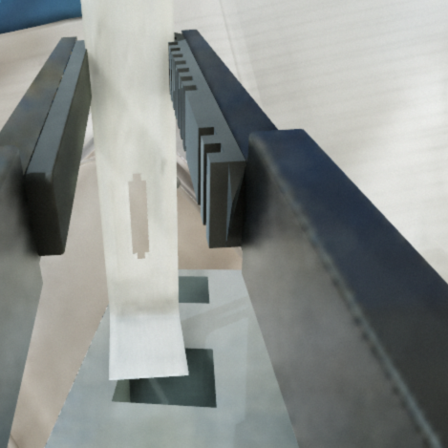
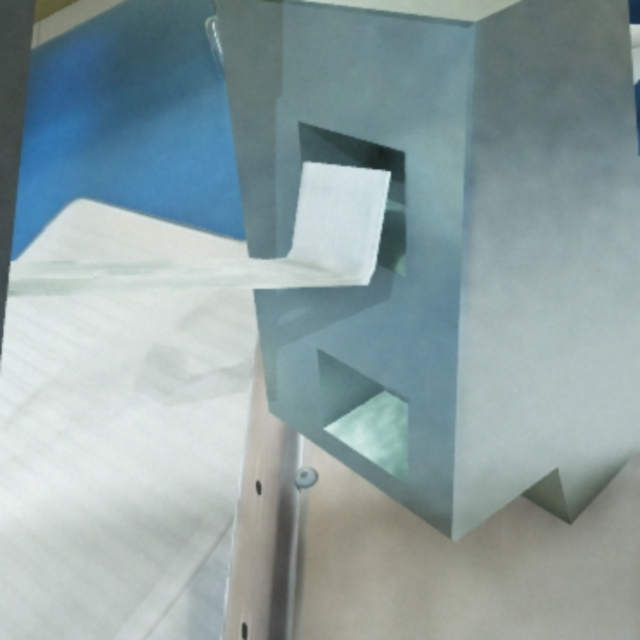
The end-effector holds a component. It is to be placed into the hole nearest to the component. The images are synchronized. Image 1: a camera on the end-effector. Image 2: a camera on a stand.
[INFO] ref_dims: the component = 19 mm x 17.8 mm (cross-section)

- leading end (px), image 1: (146, 342)
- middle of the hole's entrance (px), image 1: (166, 373)
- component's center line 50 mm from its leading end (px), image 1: (137, 177)
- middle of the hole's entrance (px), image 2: (351, 197)
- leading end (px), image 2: (338, 220)
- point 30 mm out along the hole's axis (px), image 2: (213, 269)
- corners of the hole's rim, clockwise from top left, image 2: (297, 121), (405, 151), (406, 277), (307, 234)
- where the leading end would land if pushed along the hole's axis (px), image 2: (371, 203)
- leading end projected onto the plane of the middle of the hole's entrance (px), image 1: (148, 373)

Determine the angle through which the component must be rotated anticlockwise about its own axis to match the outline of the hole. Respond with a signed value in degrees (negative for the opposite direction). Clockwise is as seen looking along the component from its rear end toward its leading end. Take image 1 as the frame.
-9

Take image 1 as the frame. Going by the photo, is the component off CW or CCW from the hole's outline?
It's off 9° CCW.

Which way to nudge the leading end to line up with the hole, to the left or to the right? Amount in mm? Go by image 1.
right, 4.7 mm

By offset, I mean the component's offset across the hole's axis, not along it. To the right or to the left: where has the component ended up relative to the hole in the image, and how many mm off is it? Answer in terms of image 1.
To the left, 4.7 mm

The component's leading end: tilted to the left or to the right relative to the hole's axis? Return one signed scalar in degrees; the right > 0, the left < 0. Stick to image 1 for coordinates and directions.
0

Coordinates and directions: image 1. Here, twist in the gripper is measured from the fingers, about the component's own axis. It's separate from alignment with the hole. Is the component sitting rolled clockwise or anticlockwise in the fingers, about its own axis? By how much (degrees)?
anticlockwise, 1 deg

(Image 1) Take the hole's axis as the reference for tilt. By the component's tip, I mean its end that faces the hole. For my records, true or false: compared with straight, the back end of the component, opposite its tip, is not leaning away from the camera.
True

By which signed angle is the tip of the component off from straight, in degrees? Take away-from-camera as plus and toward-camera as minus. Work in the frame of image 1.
+24°

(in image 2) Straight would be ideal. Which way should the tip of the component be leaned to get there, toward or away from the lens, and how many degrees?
Toward the lens, 12°

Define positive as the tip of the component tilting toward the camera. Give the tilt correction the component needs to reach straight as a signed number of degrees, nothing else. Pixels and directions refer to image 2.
12
